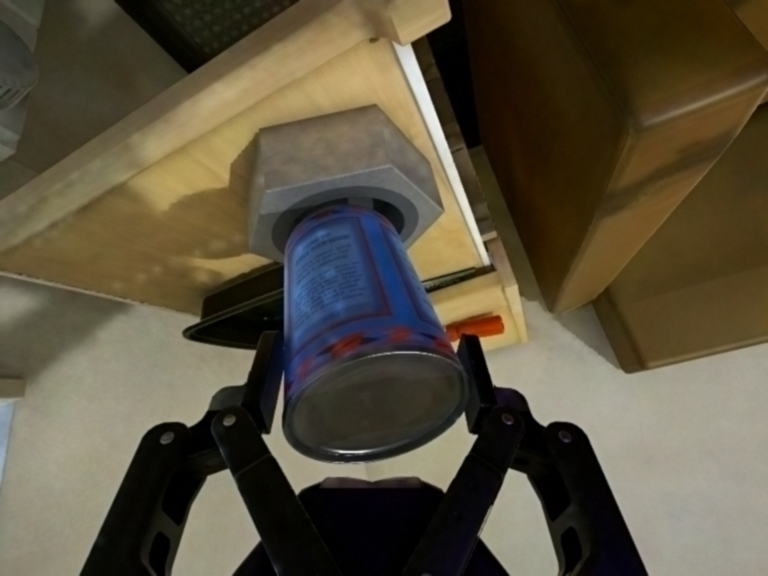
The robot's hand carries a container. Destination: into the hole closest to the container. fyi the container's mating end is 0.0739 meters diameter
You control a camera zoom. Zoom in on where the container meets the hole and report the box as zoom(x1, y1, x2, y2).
zoom(160, 130, 520, 490)
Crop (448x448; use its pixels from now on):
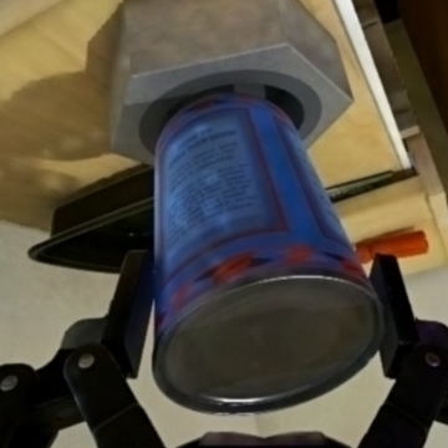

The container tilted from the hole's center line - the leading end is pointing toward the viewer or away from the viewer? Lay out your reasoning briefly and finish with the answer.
If it were straight, the container would be seen about 63° from end-on
It's seen about 34° from end-on
Its rear end leans 63 - 34 = 29° toward the viewer, so its leading end points away from the viewer
Answer: away

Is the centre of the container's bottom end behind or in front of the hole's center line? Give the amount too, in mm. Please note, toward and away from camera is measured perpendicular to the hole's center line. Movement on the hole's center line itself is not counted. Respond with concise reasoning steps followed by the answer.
Leading end at (229, 158), hole at (233, 128)
Gap along the axis ≈ 21.5 mm
Pushed straight in, it lands at (223, 122)
Its miss has a component of 7.1 px toward the viewer
Scale that way ≈ 0.97 px/mm
Offset = 7.1 / 0.97 = 7.3 mm
Answer: in front, 7.3 mm

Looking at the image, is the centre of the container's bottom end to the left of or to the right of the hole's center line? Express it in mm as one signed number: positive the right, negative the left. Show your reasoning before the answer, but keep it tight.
Leading end at (229, 158), hole at (233, 128)
Gap along the axis ≈ 21.5 mm
Pushed straight in, it lands at (223, 122)
Its miss has a component of 8.6 px to the left
Scale that way ≈ 1.87 px/mm
Offset = 8.6 / 1.87 = 4.6 mm
Answer: -4.6
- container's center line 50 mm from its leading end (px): (244, 223)
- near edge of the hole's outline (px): (226, 84)
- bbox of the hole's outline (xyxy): [158, 83, 304, 162]
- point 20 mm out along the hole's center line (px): (239, 160)
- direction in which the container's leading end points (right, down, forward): [-0.21, -0.62, 0.76]
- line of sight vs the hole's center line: 60°
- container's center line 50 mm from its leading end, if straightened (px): (245, 252)
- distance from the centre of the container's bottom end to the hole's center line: 8.6 mm
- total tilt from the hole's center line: 29°
